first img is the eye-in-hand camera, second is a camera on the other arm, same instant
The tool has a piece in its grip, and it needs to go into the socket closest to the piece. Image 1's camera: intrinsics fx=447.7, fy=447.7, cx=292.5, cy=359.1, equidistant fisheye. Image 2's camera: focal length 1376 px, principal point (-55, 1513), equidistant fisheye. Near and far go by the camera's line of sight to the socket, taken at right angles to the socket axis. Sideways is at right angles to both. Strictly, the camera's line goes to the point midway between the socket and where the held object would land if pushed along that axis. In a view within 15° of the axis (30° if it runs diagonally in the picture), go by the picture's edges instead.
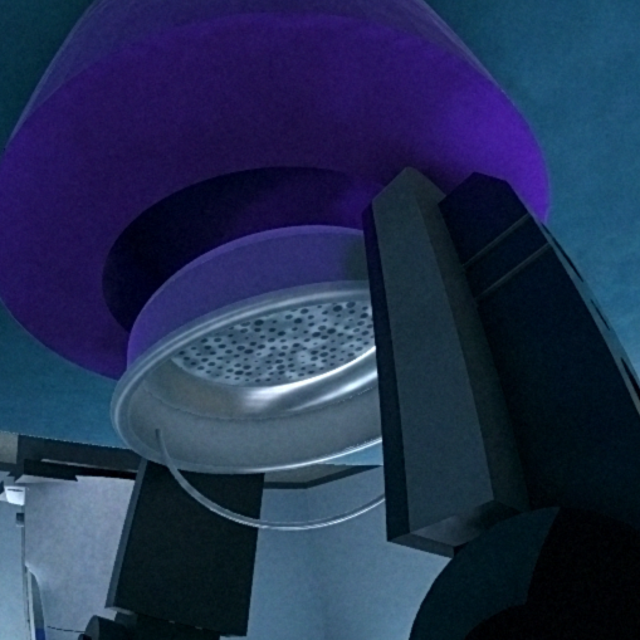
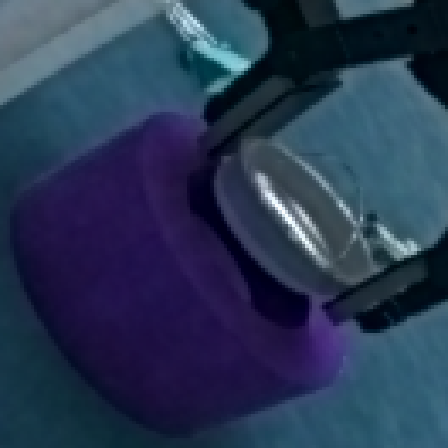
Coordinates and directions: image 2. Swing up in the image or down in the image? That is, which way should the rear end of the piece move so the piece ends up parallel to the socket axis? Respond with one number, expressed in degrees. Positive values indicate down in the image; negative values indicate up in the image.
7.3
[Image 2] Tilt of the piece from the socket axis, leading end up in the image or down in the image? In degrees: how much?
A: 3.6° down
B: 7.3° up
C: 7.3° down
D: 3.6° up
C
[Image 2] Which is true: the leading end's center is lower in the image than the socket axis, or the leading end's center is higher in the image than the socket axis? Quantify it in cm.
0.10 cm higher
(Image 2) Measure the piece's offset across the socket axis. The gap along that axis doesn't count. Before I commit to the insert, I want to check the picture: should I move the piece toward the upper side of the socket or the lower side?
Move it toward the lower side in the picture.
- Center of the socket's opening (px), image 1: (273, 296)
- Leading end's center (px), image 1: (285, 323)
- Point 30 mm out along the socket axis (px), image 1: (295, 487)
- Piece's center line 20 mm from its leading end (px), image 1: (313, 445)
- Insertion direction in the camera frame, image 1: [-0.11, -0.90, 0.41]
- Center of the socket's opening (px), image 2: (251, 245)
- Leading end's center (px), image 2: (267, 235)
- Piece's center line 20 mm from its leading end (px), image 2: (326, 201)
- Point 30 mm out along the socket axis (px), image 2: (347, 206)
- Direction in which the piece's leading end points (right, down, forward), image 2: [-0.62, -0.04, 0.79]
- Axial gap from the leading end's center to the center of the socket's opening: 0.53 cm
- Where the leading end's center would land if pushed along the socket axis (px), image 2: (251, 242)
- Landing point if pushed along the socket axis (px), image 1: (281, 294)
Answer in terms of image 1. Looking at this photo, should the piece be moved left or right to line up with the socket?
It should be moved left.
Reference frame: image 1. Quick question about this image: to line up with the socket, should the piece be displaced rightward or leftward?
It should be displaced leftward.
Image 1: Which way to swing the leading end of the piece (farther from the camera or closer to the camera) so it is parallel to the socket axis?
Closer
